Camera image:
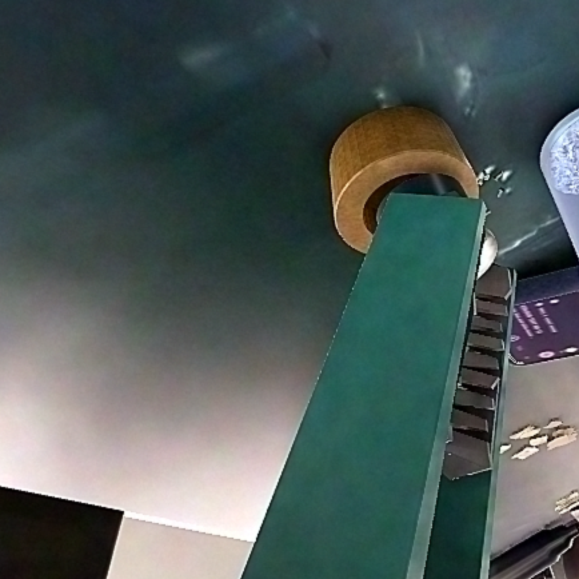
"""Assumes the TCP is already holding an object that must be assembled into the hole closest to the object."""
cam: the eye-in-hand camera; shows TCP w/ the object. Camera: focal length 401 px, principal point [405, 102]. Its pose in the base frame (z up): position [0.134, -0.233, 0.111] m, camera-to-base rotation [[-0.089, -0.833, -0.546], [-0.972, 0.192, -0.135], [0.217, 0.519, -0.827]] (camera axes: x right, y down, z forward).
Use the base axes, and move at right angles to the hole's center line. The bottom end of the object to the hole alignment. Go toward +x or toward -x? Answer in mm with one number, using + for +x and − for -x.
-3.3

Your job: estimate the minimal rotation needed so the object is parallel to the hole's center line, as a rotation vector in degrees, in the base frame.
[-4, 4, 0]

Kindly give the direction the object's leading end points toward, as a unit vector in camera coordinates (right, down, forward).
[-0.29, -0.57, 0.77]

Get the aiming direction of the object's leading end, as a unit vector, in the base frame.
[0.08, 0.07, -0.99]

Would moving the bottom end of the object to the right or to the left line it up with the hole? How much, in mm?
3.6 mm left

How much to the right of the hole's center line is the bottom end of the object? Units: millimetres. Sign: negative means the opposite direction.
3.6

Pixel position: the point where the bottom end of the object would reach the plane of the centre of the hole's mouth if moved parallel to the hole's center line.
[418, 199]

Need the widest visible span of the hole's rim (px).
94

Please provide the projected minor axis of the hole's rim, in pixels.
65

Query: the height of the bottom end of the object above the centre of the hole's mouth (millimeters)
2.2

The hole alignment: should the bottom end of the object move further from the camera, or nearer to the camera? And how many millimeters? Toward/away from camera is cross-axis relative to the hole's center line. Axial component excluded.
2.8 mm further

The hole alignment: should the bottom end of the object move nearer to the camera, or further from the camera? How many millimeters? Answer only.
2.8 mm further

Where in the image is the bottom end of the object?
[420, 204]

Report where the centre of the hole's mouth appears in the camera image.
[409, 209]

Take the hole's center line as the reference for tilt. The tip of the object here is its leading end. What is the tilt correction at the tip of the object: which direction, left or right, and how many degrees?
Right, 3°

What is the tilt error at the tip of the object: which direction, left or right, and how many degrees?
Left, 3°

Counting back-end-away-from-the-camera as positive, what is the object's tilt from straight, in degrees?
5 degrees

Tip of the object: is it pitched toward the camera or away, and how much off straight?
Toward, 5°
